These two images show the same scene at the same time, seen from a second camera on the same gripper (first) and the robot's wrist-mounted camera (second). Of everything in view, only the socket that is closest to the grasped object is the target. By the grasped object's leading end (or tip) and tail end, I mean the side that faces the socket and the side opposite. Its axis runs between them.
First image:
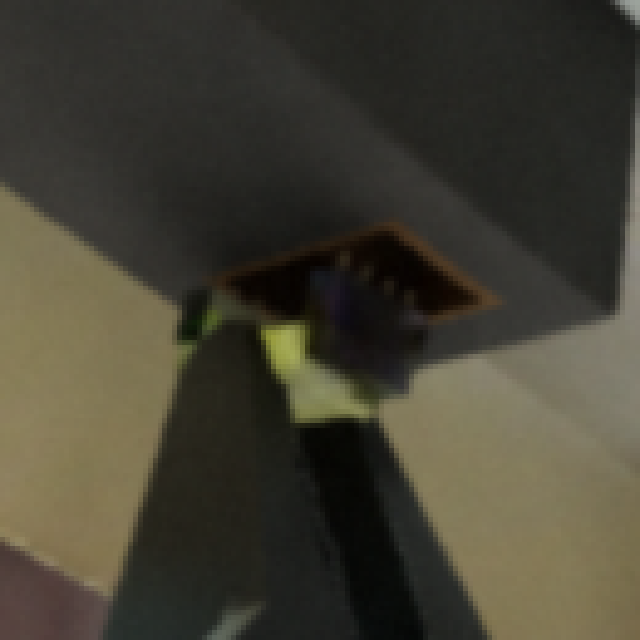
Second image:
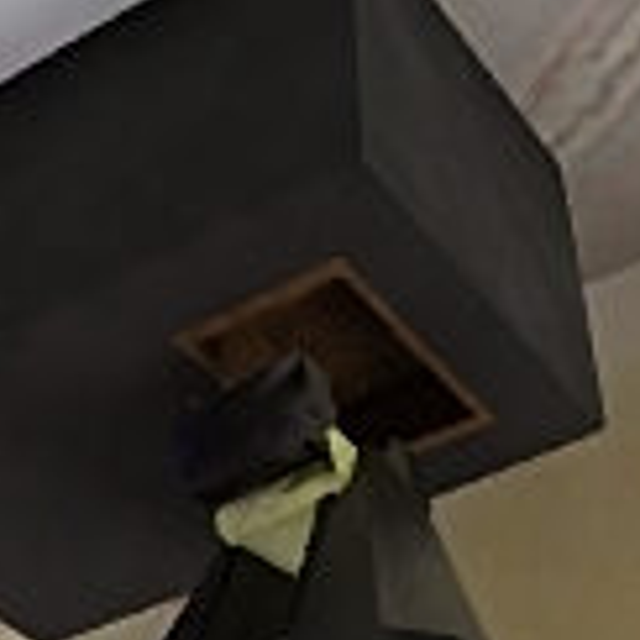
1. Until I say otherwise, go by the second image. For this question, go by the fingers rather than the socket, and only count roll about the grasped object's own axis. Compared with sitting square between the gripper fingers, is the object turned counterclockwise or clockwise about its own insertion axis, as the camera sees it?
Clockwise
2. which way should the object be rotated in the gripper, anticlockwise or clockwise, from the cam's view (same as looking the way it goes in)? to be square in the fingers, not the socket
anticlockwise
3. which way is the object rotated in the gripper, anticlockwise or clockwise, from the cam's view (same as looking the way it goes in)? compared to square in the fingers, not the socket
clockwise
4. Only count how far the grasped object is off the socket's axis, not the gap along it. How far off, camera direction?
2.5 mm too far from the camera.
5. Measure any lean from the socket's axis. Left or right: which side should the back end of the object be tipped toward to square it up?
Left
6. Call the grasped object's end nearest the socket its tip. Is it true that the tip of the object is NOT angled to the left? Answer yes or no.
no
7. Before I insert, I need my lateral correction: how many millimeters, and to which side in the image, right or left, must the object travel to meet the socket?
3.0 mm, right
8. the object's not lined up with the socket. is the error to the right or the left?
to the left
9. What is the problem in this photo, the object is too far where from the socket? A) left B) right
A
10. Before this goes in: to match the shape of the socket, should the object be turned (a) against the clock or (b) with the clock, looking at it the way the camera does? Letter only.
a
